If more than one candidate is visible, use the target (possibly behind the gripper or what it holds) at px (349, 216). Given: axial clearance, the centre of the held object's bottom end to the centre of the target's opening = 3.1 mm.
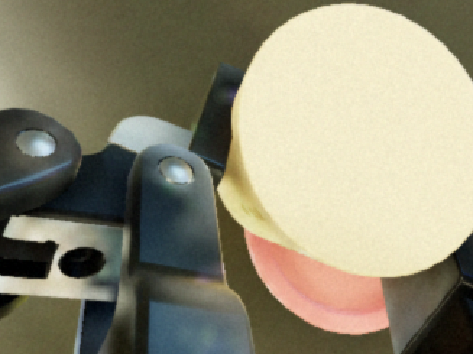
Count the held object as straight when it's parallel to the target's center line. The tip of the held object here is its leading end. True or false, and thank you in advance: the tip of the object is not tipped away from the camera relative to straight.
True
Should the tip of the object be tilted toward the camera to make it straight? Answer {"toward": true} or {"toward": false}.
{"toward": false}
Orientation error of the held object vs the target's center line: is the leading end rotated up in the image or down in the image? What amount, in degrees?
Down, 2.5°
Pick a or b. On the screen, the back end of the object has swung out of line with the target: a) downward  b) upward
b
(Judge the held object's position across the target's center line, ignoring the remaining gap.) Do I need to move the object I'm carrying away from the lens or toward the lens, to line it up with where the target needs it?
I need to move it away from the lens.
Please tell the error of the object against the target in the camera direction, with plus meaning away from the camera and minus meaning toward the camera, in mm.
-17 mm
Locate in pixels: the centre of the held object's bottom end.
(283, 164)
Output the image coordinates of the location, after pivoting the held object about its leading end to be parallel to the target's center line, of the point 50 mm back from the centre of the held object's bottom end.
(358, 142)
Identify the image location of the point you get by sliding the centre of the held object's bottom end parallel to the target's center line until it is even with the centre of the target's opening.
(280, 165)
